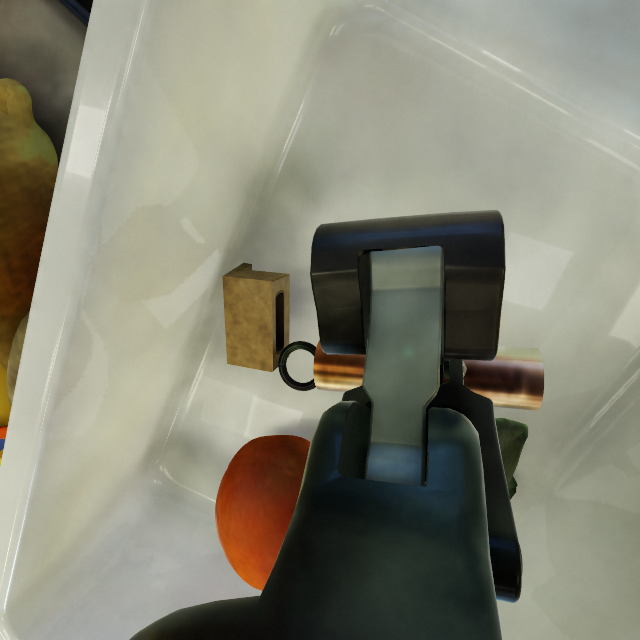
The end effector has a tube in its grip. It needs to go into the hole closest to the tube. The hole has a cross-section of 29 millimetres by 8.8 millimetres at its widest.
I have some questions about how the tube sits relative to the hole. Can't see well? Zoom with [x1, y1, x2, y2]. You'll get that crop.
[260, 270, 480, 490]
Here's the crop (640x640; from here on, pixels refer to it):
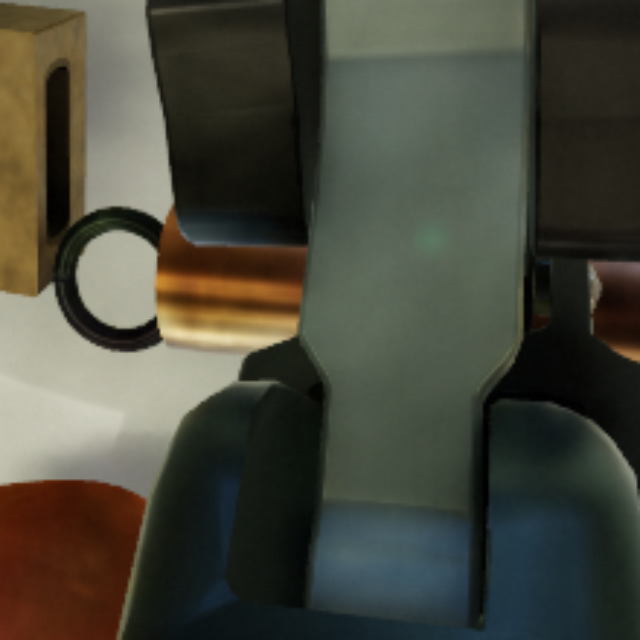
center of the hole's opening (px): x=58, y=153
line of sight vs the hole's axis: 66 degrees
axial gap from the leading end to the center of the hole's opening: 1 mm
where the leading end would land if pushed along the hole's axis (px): x=48, y=273
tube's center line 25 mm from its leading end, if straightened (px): x=196, y=300
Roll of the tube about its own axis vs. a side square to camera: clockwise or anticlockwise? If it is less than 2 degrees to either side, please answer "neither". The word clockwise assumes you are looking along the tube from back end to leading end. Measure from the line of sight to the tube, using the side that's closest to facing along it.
anticlockwise
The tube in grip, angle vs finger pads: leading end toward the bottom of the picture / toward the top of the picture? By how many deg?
1 degree up
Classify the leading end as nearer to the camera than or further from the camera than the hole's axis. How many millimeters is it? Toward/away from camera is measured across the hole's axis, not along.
4 mm further
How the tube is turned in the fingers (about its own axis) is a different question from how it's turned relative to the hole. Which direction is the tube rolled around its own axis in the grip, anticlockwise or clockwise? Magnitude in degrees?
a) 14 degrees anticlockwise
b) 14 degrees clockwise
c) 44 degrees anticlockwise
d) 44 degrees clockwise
b
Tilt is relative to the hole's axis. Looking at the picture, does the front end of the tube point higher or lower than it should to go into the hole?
lower
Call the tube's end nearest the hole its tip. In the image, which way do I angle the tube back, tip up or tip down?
Tip up
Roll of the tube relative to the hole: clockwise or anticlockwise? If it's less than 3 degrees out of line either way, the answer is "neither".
clockwise
